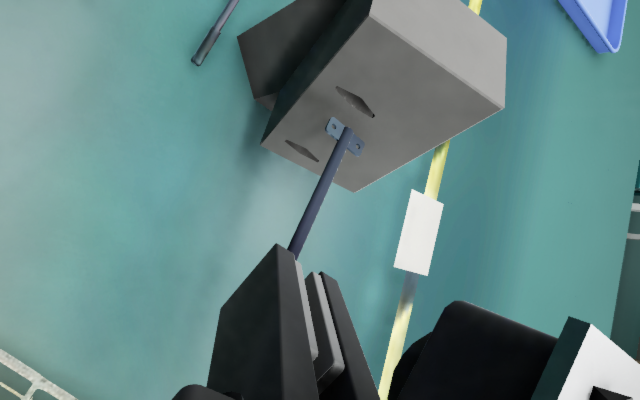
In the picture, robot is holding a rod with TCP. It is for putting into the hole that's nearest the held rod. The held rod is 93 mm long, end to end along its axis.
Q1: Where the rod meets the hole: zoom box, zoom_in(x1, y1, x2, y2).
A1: zoom_in(150, 0, 440, 290)
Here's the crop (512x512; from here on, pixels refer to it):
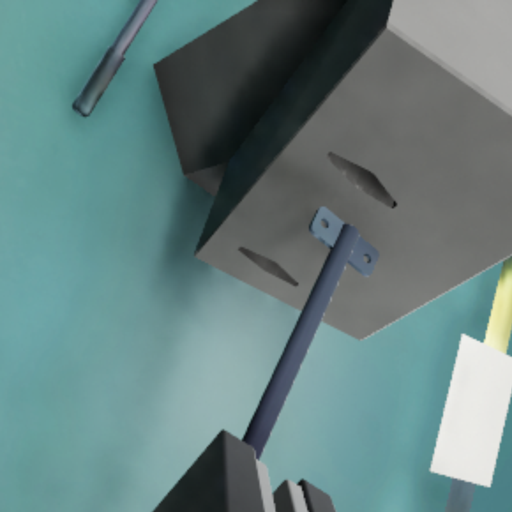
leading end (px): (351, 229)
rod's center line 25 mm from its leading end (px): (311, 316)
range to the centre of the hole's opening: 16.2 cm
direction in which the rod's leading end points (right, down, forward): [0.37, -0.82, 0.44]
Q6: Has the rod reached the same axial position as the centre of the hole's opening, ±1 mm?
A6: no
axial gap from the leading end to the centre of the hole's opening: 11 mm
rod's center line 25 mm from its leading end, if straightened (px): (327, 322)
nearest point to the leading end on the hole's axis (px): (353, 218)
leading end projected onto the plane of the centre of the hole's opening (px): (360, 191)
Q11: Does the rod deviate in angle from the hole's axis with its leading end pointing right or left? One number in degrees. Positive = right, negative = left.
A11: 8
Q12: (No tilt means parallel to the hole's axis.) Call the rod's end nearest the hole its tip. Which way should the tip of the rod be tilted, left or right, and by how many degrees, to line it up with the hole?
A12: Left, 8 degrees
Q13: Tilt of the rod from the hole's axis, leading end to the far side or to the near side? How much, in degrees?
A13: 1° to the far side
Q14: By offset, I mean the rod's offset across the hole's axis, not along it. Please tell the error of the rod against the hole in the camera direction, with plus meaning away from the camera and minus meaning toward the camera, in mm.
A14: +4 mm
